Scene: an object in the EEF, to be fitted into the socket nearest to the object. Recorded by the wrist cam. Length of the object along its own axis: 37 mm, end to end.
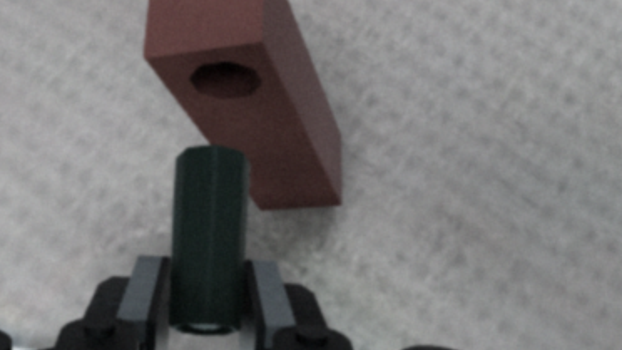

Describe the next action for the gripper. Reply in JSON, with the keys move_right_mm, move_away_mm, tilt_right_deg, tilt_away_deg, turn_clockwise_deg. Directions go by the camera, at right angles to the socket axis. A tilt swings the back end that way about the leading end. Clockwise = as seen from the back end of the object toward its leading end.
{"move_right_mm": 1.8, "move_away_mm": 6.5, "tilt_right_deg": -1, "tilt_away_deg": 0, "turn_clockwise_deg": 0}
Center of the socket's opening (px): (225, 81)
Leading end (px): (212, 159)
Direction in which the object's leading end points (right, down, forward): [0.05, -0.93, 0.37]
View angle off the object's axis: 66°
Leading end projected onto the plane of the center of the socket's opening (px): (218, 66)
